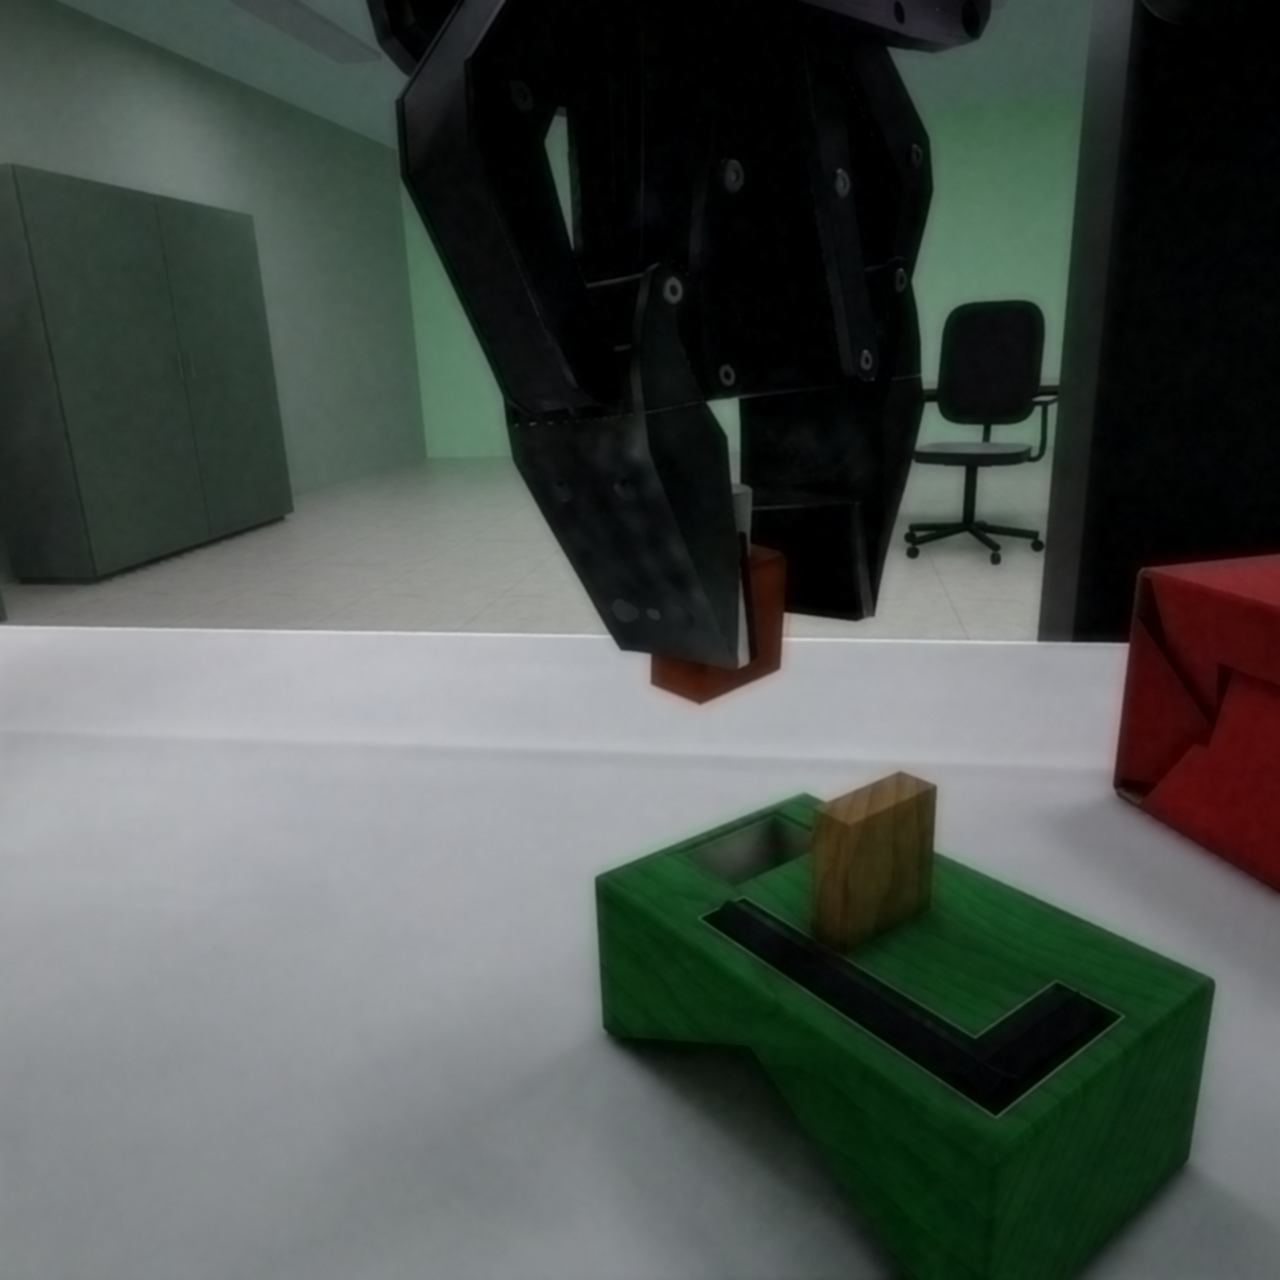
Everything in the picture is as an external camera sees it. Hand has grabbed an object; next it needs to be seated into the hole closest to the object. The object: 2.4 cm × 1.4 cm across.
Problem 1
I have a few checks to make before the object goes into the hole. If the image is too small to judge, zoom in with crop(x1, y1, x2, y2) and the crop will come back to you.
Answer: crop(480, 560, 830, 910)
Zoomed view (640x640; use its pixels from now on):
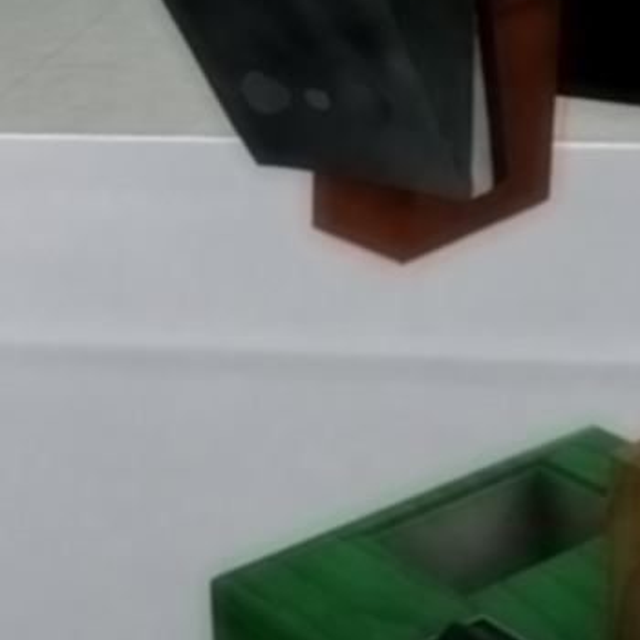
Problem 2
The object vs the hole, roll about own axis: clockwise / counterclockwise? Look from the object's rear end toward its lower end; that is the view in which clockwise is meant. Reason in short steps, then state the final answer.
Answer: Across its lower end, its midline runs from (383, 204) to (481, 242)
Matched to the hole, that would run from (390, 202) to (475, 244)
So it's rolled about 8° counterclockwise
Answer: counterclockwise
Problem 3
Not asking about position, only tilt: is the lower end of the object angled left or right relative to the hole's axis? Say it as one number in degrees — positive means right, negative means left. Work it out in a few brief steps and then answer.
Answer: Lower end at (431, 222)
10 mm back along its center line: (434, 129)
If it were straight, that would be at (429, 127)
The difference has a component of 4.9 px right
At about 10.19 px/mm, that's 4.9 / 10.19 = 0.5 mm
Its rear end leans asin(0.5 / 10) = 3° that way, so its lower end points left
Answer: -3
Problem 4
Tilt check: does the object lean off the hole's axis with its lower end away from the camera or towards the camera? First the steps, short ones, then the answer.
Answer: If it were straight, the object would be seen about 71° from end-on
It's seen about 67° from end-on
Its rear end leans 71 - 67 = 4° towards the camera, so its lower end points away from the camera
Answer: away
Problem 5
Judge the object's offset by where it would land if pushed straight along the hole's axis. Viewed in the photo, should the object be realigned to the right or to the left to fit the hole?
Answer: Right
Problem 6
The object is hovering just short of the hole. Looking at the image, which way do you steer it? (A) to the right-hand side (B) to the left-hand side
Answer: A
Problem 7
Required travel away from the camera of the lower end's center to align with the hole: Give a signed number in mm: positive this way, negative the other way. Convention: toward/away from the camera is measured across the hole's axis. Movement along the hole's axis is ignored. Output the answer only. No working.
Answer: 5.7
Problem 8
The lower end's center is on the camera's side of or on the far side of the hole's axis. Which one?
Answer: camera's side
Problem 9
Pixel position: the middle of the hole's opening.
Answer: (505, 521)
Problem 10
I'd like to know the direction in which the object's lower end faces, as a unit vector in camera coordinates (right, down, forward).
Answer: [0.00, 0.93, 0.36]
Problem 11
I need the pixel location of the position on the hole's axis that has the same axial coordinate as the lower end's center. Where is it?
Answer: (504, 204)
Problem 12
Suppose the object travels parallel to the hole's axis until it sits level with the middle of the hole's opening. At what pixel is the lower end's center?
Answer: (436, 547)
